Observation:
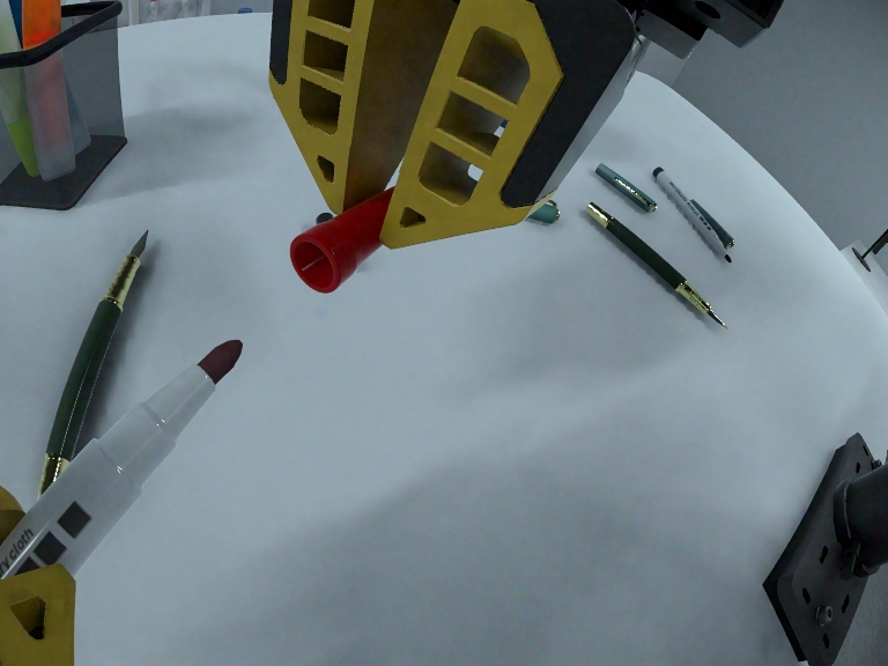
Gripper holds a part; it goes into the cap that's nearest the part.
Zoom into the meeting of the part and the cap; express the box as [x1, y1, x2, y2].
[90, 200, 430, 540]
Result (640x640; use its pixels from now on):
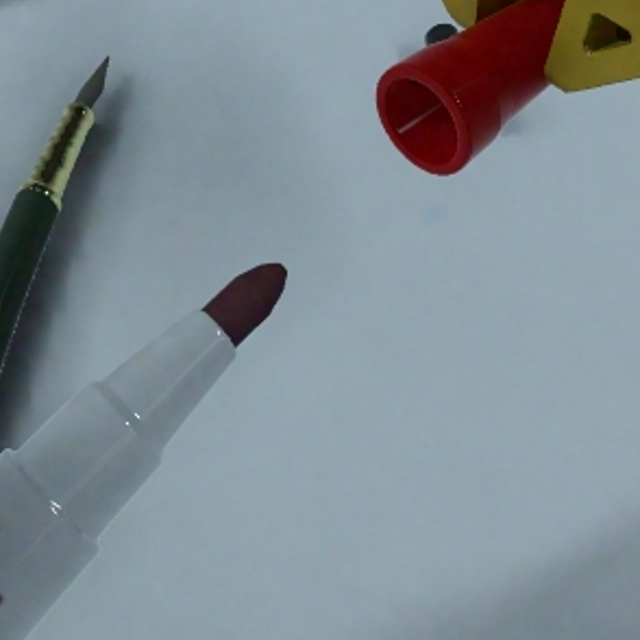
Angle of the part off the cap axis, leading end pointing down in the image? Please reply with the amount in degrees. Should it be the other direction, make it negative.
-3
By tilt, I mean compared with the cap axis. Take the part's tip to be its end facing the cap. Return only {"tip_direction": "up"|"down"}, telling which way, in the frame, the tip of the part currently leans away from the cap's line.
{"tip_direction": "up"}
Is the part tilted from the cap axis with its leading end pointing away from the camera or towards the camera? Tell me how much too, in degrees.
towards, 6°
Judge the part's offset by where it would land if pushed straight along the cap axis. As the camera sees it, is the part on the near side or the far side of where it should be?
the near side
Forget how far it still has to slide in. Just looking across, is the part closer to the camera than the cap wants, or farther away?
closer
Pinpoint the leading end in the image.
[283, 267]
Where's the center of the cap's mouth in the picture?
[419, 123]
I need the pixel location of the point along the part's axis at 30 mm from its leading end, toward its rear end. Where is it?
[46, 506]
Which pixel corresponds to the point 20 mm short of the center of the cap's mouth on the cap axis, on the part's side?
[286, 224]
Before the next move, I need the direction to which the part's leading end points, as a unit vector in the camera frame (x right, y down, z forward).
[0.51, -0.63, 0.58]
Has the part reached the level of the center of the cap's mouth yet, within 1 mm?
no
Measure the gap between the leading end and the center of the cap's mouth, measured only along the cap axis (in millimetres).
24.6 mm
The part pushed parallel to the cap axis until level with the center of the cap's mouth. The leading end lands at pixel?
[452, 131]
